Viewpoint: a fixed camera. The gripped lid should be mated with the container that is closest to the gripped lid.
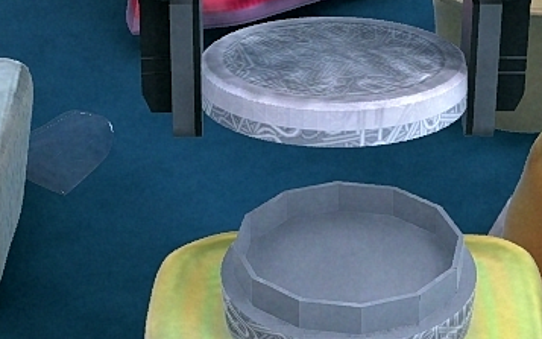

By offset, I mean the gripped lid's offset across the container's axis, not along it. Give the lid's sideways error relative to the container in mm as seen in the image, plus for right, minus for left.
-4.0 mm

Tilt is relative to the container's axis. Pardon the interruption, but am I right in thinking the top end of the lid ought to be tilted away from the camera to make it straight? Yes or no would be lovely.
No
